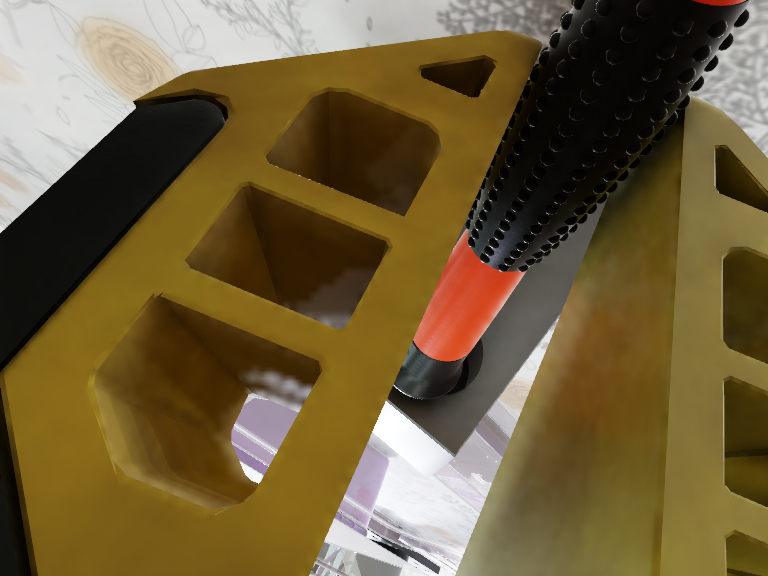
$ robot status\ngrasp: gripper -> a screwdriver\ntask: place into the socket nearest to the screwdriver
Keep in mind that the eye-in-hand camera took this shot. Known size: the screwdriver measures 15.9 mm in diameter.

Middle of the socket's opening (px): [435, 348]
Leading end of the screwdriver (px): [420, 362]
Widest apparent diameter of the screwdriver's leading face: 81 px
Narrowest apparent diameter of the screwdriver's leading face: 73 px
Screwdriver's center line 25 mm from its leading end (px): [455, 310]
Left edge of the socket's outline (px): [387, 345]
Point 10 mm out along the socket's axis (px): [446, 330]
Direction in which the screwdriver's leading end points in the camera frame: [-0.18, 0.44, 0.88]
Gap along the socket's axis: 1.4 mm
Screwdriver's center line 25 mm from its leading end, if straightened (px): [449, 315]
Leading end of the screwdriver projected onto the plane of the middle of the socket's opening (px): [419, 364]

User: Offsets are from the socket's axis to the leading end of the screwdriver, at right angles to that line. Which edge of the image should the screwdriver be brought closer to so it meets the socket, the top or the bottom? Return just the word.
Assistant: top

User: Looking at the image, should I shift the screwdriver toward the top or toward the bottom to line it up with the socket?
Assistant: Shift it toward the top of the image.

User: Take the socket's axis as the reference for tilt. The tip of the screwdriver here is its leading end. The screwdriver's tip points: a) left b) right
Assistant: a

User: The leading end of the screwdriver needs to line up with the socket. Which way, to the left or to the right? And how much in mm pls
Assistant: 3.4 mm right

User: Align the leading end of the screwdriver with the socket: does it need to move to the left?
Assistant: No

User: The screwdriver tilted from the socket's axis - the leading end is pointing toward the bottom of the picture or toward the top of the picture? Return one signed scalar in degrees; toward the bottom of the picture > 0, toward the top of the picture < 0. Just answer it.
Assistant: 2

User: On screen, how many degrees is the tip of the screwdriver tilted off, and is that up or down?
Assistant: 2°, down
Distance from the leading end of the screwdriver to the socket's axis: 4.9 mm
